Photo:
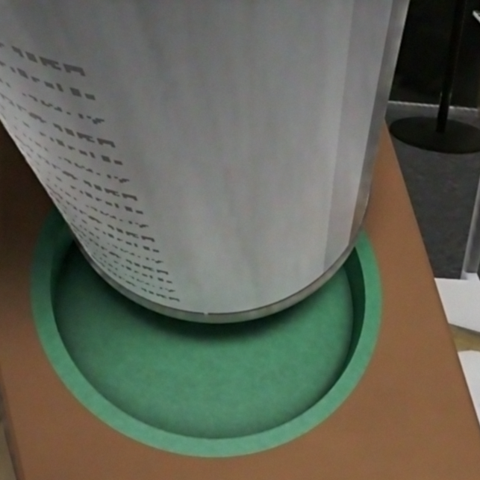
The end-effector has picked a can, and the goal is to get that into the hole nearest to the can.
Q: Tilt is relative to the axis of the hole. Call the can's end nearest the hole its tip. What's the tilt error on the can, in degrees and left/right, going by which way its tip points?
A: 9° right
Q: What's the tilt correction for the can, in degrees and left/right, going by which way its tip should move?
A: 9° left
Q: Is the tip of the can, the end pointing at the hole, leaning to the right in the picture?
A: Yes
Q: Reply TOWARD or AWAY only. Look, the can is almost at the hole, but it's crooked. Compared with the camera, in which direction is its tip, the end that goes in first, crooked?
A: AWAY
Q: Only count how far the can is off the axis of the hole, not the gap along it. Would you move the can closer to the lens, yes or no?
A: Yes
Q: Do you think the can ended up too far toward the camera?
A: No
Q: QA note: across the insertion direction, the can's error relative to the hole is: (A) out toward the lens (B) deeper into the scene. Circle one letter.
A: B
